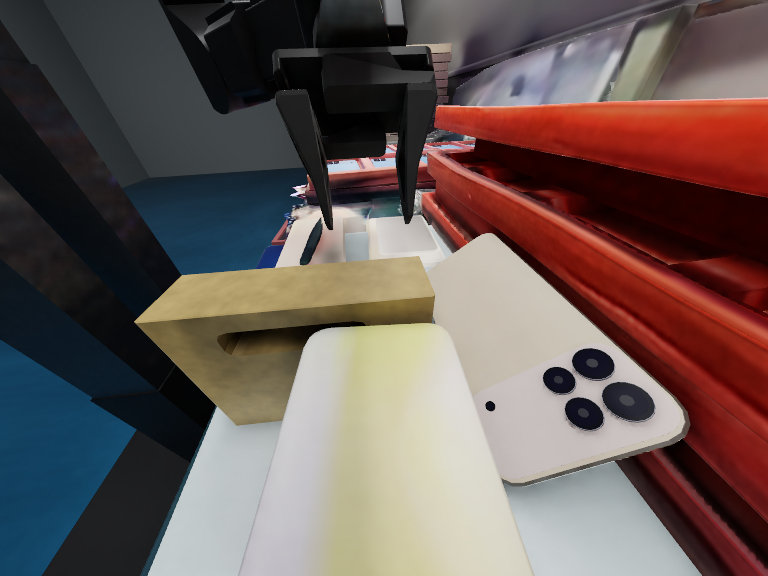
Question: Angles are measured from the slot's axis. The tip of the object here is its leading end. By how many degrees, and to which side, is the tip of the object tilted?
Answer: 3° to the right
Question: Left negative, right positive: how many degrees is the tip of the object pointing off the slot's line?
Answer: 3°
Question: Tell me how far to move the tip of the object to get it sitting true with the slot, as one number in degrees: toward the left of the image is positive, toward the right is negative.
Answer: 3°
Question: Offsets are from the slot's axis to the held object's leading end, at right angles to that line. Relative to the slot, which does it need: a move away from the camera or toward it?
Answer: away
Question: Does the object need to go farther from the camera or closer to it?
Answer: Farther from the camera, by 11.7 mm.
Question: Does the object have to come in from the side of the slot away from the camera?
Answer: No
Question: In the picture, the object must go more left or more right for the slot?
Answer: More left
